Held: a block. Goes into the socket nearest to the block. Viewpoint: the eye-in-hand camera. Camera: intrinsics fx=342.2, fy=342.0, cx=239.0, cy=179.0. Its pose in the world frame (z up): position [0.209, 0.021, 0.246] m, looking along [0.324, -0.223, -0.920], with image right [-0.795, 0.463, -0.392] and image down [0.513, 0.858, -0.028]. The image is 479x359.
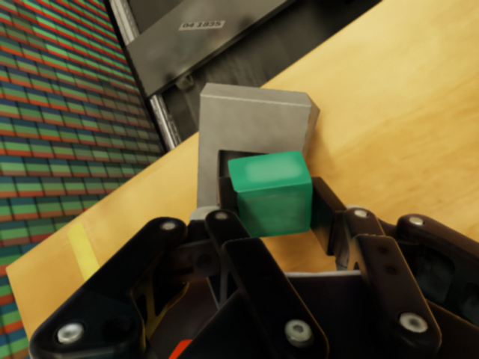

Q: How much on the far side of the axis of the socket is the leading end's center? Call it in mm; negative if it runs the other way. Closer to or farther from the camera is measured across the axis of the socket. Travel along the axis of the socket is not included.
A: -12
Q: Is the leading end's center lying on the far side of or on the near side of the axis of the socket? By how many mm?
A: near side, 12 mm
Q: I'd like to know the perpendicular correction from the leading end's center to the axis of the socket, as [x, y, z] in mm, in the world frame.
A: [14.1, 3.9, -2.8]
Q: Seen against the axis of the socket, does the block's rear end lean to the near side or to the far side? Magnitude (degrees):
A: far side, 13 degrees
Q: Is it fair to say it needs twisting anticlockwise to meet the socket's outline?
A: No
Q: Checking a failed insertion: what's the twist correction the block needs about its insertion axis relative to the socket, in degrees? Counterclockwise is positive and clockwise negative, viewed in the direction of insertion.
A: -10°
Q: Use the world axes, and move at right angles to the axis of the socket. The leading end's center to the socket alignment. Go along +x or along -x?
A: +x
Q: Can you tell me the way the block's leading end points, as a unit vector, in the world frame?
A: [-0.04, -0.76, -0.64]
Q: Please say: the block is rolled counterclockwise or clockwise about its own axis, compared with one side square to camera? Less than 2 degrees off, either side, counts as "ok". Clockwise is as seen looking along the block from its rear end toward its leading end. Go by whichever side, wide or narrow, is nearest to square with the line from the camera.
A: clockwise
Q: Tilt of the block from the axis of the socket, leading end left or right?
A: left
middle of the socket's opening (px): (249, 180)
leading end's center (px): (265, 179)
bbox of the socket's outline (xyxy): [214, 148, 287, 210]
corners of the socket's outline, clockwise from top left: (218, 148), (287, 155), (278, 210), (214, 204)
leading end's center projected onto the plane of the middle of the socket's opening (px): (264, 162)
